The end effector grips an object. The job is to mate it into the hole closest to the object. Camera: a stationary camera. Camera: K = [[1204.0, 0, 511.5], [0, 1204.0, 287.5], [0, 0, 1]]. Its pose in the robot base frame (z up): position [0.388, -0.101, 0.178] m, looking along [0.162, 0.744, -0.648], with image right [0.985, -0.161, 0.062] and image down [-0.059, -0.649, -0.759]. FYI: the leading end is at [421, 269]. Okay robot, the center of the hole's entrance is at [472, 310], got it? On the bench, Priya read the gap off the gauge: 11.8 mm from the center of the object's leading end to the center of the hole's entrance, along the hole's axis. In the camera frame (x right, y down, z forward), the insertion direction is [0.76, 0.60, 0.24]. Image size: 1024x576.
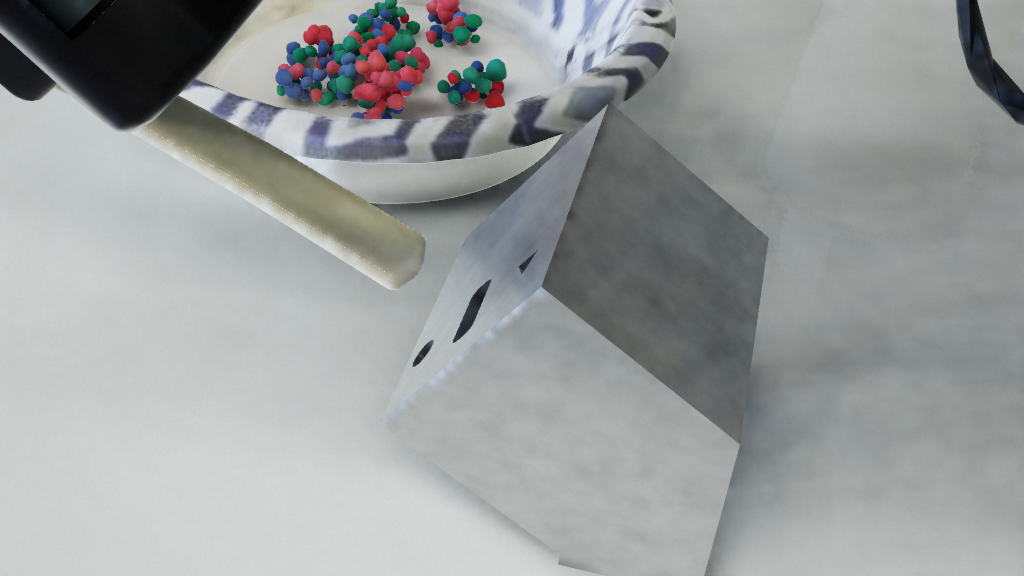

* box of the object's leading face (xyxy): [407, 247, 434, 292]
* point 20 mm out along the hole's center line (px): [378, 238]
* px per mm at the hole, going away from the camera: 1.4
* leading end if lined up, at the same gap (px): [417, 268]
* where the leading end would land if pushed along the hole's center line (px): [476, 312]
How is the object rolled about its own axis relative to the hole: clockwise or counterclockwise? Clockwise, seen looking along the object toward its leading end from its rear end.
clockwise
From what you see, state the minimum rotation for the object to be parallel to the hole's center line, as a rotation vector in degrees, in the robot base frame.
[4, 8, 1]
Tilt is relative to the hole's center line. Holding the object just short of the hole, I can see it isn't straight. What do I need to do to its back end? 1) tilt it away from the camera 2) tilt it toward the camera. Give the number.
2
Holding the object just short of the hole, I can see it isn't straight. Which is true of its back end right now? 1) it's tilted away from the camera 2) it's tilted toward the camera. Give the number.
1
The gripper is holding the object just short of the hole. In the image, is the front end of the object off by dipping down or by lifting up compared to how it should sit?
up
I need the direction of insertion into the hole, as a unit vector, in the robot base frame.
[0.76, -0.33, -0.57]
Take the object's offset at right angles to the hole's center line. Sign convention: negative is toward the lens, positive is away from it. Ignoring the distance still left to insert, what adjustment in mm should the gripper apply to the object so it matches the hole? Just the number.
3.5
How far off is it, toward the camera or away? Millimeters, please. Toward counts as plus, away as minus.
+3.5 mm
